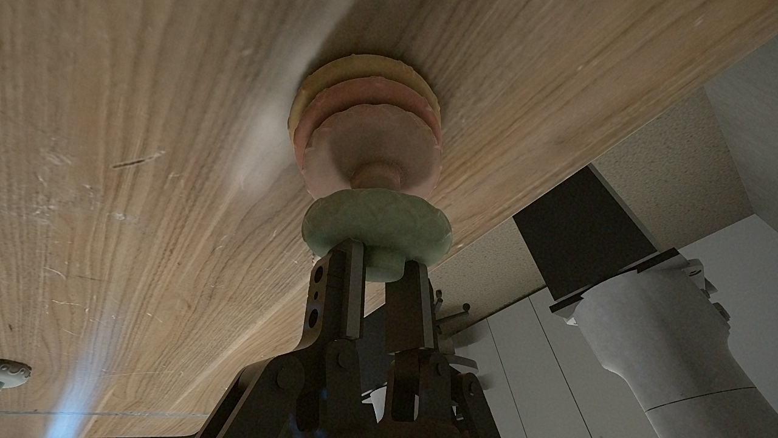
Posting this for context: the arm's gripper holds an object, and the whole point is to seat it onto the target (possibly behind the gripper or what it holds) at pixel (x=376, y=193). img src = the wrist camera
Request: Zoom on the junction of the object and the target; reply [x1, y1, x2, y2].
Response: [260, 110, 480, 330]
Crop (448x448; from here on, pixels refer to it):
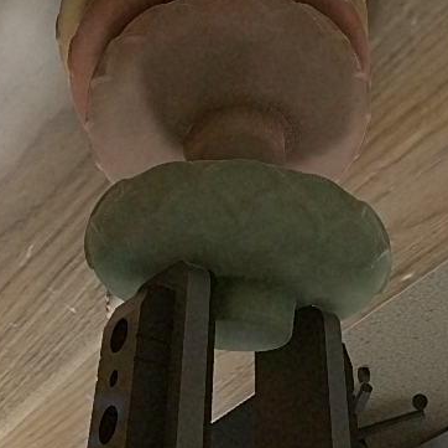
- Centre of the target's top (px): [236, 169]
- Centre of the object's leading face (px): [241, 225]
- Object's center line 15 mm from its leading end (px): [235, 286]
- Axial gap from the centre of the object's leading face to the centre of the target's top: 21.6 mm
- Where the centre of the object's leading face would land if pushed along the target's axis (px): [232, 160]
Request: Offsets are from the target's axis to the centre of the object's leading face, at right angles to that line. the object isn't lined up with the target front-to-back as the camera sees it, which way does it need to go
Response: back, away from the camera
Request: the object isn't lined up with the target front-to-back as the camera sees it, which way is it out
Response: forward, toward the camera
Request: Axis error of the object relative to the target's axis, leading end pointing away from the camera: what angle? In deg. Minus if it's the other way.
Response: -15
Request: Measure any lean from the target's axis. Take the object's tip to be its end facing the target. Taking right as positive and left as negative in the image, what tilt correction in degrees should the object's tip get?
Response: -12°
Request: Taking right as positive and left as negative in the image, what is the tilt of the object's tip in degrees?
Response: 12°
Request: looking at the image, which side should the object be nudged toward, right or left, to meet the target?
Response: right
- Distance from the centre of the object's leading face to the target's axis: 3.5 mm
